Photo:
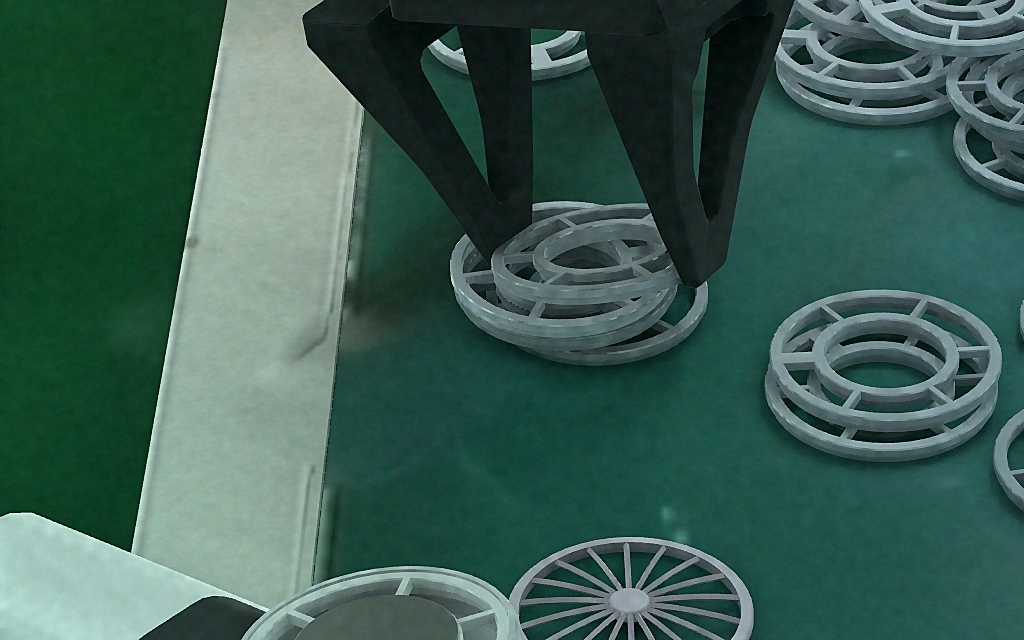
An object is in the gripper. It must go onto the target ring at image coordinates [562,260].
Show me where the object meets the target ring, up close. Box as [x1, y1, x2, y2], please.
[380, 0, 960, 580]
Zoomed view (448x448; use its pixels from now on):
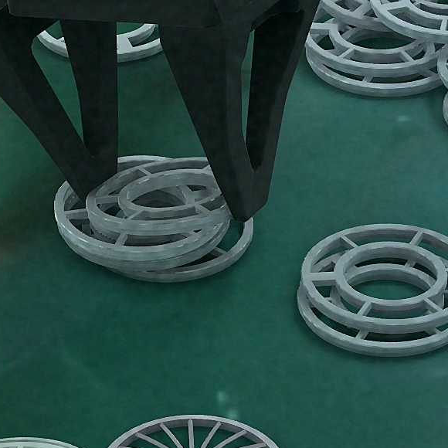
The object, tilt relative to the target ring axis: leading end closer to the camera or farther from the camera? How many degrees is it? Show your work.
If it were straight, the object would be seen about 57° from end-on
It's seen about 69° from end-on
Its upper end leans 69 - 57 = 12° farther from the camera, so its leading end points closer to the camera
Answer: closer, 12 deg
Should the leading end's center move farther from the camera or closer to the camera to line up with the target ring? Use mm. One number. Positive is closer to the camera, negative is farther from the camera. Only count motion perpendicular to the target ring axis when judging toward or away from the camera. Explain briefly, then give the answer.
Leading end at (175, 203), target ring at (140, 201)
Gap along the axis ≈ 7.7 mm
Pushed straight on, it lands at (175, 224)
Its miss has a component of 24.1 px closer to the camera
Scale that way ≈ 1.83 px/mm
Offset = 24.1 / 1.83 = 13.2 mm
Answer: -13.2
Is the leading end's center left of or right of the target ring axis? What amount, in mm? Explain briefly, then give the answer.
Leading end at (175, 203), target ring at (140, 201)
Gap along the axis ≈ 7.7 mm
Pushed straight on, it lands at (175, 224)
Its miss has a component of 34.4 px right
Scale that way ≈ 3.33 px/mm
Offset = 34.4 / 3.33 = 10.3 mm
Answer: right, 10.3 mm
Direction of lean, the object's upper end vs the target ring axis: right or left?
left
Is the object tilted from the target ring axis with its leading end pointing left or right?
right
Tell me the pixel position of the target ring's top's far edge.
(140, 154)
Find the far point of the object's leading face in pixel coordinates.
(176, 172)
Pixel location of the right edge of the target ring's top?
(228, 199)
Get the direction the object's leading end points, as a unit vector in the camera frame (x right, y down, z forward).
[0.14, 0.92, 0.37]
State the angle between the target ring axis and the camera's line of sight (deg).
57 deg
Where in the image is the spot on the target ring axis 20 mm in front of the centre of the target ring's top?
(139, 145)
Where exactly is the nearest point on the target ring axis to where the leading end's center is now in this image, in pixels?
(140, 179)
